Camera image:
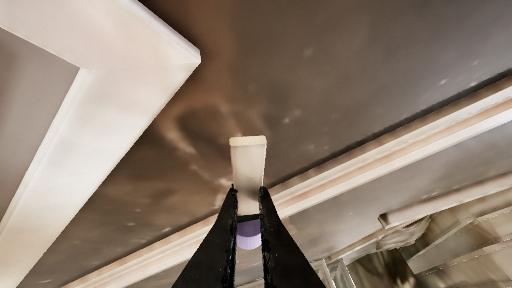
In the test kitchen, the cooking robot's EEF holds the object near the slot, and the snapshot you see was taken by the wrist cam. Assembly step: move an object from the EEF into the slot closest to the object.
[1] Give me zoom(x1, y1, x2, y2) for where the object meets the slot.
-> zoom(200, 140, 300, 240)
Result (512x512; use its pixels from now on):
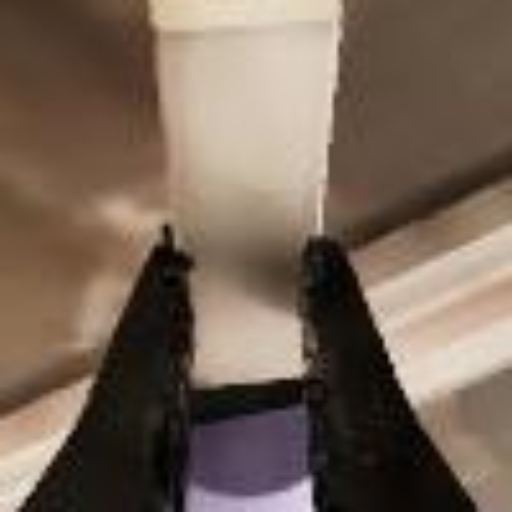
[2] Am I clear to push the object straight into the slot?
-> Not yet. Roll the object 6° counterclockwise, as seen from its rear end. Then push it straight in.
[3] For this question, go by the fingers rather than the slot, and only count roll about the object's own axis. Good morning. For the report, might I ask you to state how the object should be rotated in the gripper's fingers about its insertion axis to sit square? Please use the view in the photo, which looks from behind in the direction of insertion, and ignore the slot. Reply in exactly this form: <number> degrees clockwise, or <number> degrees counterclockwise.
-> 5 degrees clockwise
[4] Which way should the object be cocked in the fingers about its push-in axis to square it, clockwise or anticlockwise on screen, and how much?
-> clockwise, 5°
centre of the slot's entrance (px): (248, 388)
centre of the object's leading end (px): (246, 364)
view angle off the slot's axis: 23°
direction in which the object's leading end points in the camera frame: [-0.03, 0.67, 0.74]
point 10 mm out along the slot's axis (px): (248, 360)
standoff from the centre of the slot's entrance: 0.80 cm
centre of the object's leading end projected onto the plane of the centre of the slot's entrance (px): (246, 386)
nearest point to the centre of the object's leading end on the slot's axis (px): (248, 366)
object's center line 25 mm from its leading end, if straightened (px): (245, 284)
